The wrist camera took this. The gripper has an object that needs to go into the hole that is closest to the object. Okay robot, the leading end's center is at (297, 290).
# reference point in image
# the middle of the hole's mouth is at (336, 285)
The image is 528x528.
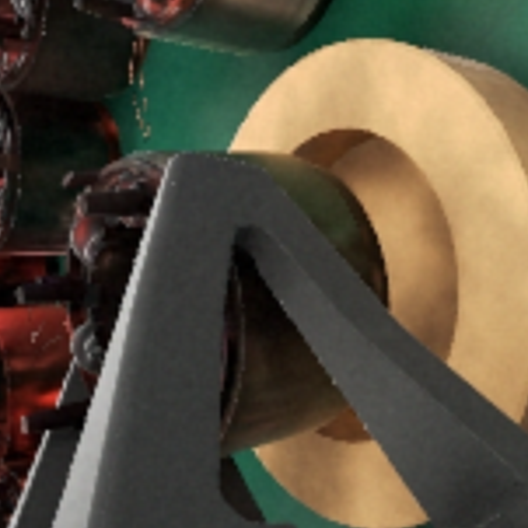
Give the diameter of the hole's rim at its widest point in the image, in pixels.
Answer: 315
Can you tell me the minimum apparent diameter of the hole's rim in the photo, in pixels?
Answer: 213
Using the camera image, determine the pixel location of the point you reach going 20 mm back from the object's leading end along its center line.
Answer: (202, 303)
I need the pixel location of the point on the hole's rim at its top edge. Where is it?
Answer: (329, 129)
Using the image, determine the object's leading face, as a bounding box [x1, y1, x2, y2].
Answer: [223, 161, 389, 418]
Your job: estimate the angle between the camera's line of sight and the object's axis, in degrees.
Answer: 51
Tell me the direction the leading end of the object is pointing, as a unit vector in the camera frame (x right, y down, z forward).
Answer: [0.73, -0.10, 0.68]
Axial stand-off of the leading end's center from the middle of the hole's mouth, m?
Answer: 0.003 m
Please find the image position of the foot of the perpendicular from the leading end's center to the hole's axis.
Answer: (324, 286)
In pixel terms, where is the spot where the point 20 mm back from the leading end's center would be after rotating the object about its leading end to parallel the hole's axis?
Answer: (202, 295)
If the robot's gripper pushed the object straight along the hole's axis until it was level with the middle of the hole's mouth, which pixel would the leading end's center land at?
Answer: (309, 290)
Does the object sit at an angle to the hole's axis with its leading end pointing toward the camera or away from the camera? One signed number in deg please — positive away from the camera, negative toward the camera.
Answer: -1
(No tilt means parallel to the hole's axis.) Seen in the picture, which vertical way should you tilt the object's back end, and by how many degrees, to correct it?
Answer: Up, 4°
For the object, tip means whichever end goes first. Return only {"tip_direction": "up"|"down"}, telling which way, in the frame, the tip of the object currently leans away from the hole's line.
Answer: {"tip_direction": "up"}
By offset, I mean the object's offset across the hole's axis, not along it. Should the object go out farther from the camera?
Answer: No
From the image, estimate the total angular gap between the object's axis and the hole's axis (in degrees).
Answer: 4
